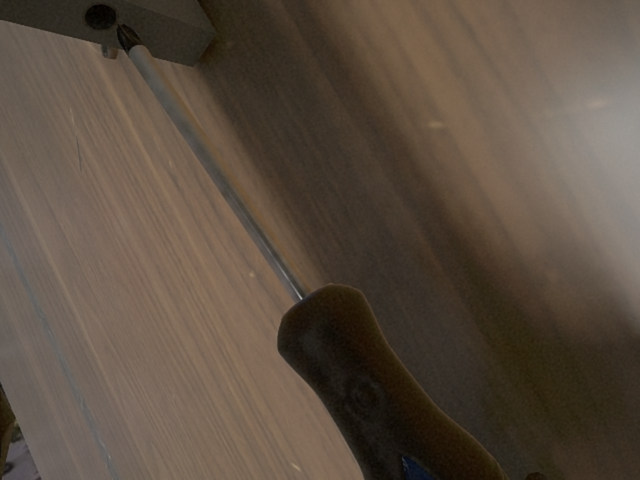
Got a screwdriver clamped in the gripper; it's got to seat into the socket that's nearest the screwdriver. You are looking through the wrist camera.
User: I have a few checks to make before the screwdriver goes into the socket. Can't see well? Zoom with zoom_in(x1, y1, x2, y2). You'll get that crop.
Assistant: zoom_in(70, 0, 190, 120)
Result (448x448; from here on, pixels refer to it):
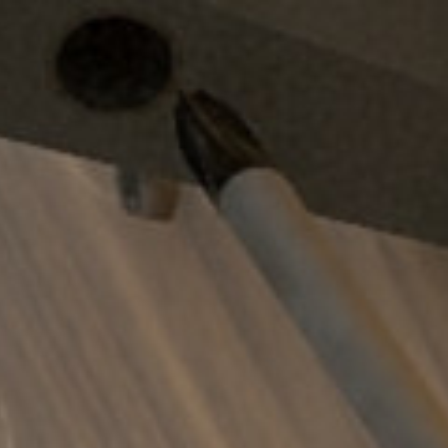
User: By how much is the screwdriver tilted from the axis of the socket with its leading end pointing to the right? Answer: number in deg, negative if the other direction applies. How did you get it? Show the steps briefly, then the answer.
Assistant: Leading end at (187, 100)
30 mm back along its center line: (373, 374)
If it were straight, that would be at (350, 387)
The difference has a component of 26.8 px to the right
At about 12.68 px/mm, that's 26.8 / 12.68 = 2.1 mm
Its back end leans asin(2.1 / 30) = 4° that way, so its leading end points to the left
So: -4
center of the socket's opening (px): (115, 65)
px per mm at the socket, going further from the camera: 10.7
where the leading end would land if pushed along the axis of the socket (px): (157, 47)
